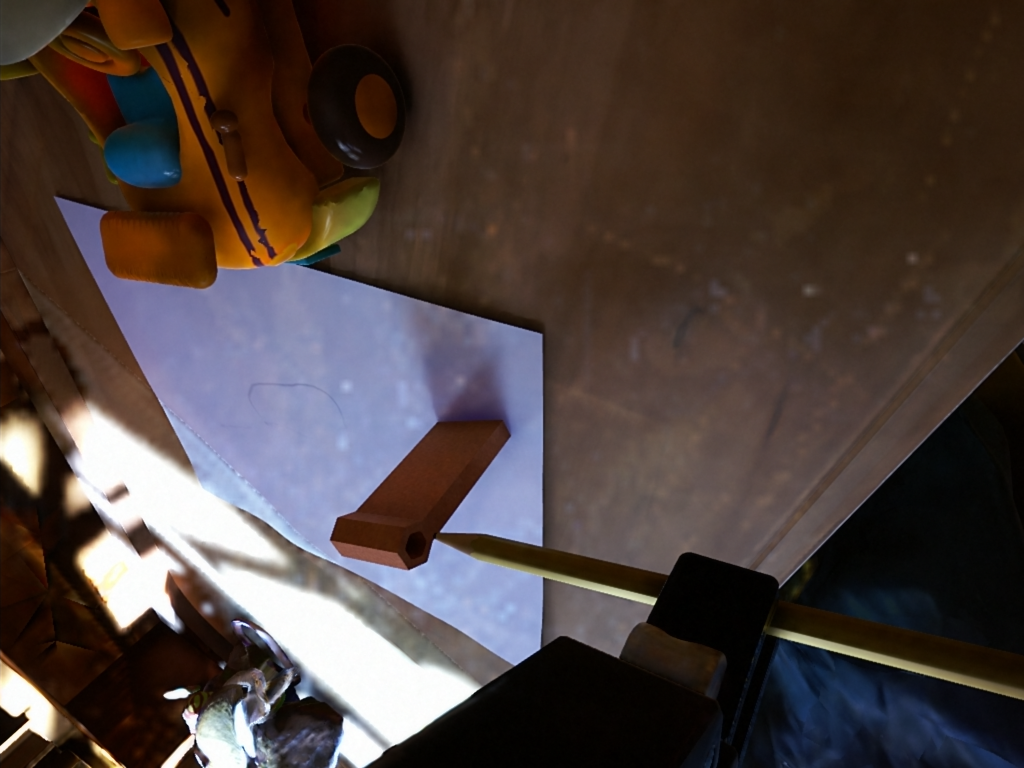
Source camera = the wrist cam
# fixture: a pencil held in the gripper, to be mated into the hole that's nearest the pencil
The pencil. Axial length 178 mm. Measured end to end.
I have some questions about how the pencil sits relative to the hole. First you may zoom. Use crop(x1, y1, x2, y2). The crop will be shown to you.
crop(380, 480, 510, 610)
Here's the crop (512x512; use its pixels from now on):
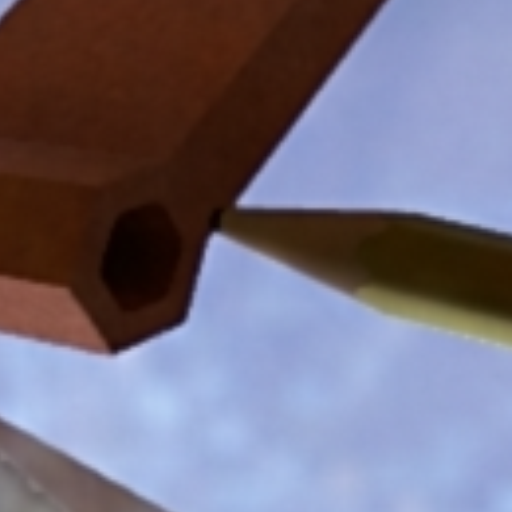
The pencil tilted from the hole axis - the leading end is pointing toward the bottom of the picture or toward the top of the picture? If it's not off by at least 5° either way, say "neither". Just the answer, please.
neither
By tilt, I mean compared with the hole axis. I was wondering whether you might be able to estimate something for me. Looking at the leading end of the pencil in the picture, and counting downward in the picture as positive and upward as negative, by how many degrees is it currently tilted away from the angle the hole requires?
-3°
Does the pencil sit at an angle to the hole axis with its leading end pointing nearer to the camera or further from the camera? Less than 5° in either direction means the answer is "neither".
nearer
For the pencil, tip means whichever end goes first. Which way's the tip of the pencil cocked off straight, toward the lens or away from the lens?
Toward
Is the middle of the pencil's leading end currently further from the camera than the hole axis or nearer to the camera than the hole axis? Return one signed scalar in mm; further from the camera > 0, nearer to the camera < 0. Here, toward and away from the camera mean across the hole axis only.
+2
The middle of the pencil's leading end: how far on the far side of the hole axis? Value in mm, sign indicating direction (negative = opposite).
+2
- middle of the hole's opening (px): x=142, y=256
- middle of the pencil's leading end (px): x=212, y=218
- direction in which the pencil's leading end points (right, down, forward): [-0.86, -0.06, 0.51]
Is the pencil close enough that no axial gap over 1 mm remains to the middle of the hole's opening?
no
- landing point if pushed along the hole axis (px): x=167, y=211
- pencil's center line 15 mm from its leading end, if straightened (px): x=357, y=241
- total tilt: 10°
